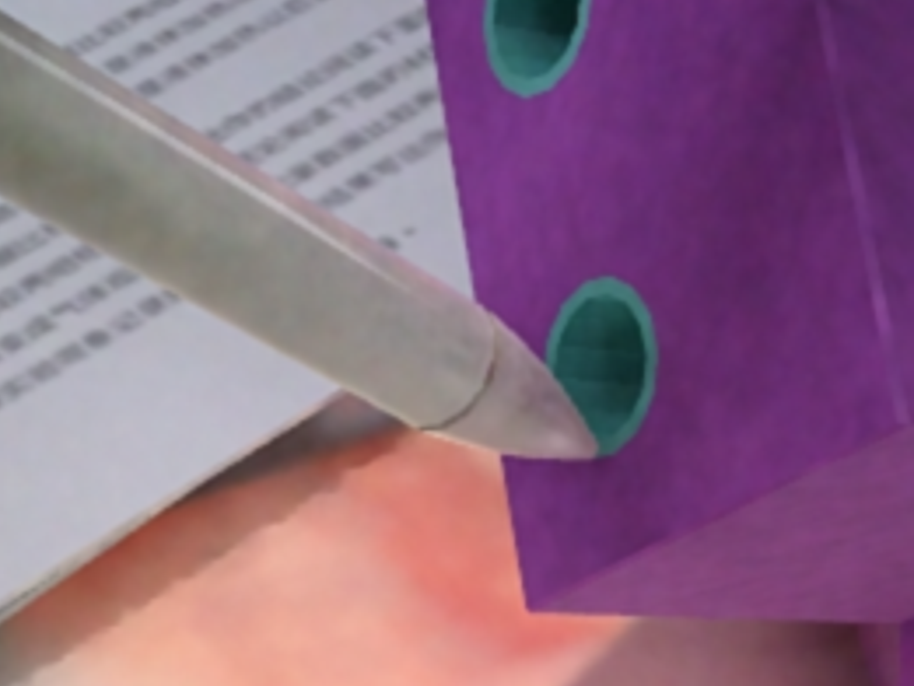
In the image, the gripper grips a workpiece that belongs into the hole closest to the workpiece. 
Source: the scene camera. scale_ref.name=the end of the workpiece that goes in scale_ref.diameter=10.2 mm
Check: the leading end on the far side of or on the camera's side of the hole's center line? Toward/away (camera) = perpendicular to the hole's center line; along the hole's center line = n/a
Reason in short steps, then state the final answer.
Leading end at (590, 450), hole at (598, 367)
Gap along the axis ≈ 5.4 mm
Pushed straight in, it lands at (644, 454)
Its miss has a component of 52.8 px towards the camera
Scale that way ≈ 8.01 px/mm
Offset = 52.8 / 8.01 = 6.6 mm
Answer: Camera's side
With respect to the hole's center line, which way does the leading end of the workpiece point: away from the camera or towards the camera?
Away
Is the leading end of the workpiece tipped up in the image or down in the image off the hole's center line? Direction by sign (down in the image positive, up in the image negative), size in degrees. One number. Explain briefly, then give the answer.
Leading end at (590, 450)
50 mm back along its center line: (130, 180)
If it were straight, that would be at (9, 412)
The difference has a component of 238.8 px up in the image
At about 15.2 px/mm, that's 238.8 / 15.2 = 15.7 mm
Its tail end leans asin(15.7 / 50) = 18° that way, so its leading end points down in the image
Answer: 18
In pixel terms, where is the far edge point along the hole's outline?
(553, 365)
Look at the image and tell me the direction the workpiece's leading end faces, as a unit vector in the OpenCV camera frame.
[0.65, 0.29, 0.71]
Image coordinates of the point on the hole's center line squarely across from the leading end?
(545, 363)
